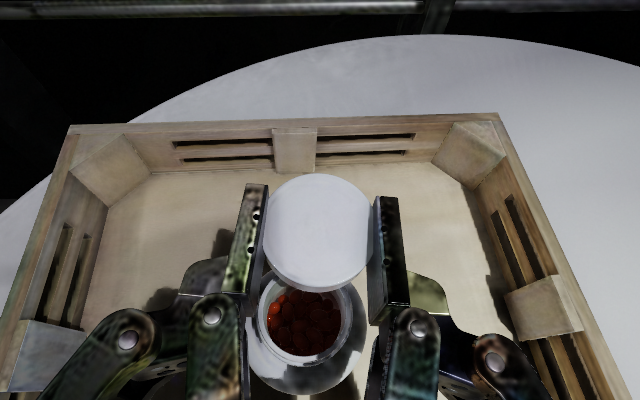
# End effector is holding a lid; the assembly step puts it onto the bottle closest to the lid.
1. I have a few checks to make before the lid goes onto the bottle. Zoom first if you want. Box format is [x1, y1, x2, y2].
[130, 40, 490, 400]
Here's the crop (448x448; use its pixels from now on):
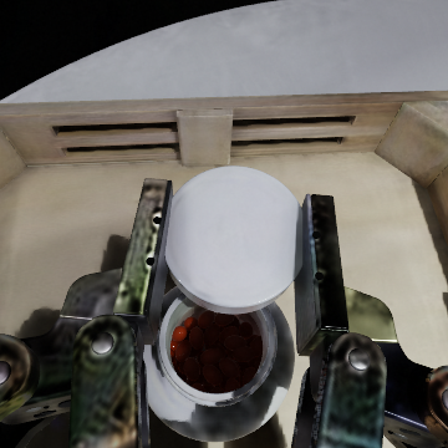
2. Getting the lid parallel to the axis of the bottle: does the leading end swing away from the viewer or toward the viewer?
toward
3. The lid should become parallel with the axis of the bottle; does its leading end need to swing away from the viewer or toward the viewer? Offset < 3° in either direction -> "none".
toward
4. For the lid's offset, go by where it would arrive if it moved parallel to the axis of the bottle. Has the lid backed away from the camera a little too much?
Yes
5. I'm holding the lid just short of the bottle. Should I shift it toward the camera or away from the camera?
I should shift it toward the camera.
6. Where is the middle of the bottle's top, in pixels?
(217, 335)
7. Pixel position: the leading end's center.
(233, 243)
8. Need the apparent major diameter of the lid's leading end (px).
137 px
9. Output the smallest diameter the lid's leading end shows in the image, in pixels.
131 px
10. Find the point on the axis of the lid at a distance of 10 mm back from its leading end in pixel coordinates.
(235, 233)
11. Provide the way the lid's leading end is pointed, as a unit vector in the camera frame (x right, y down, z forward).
[-0.07, 0.39, 0.92]
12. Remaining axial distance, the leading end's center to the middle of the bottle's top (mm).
Can't tell exactly when looking along the axis: roughly 10 to 24 mm. A look from the side would help.
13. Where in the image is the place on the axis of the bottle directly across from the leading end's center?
(218, 323)
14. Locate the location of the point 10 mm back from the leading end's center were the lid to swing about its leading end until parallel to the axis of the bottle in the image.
(234, 229)
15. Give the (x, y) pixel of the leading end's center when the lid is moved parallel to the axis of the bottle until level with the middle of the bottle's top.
(230, 263)
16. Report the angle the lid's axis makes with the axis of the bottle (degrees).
6.2°
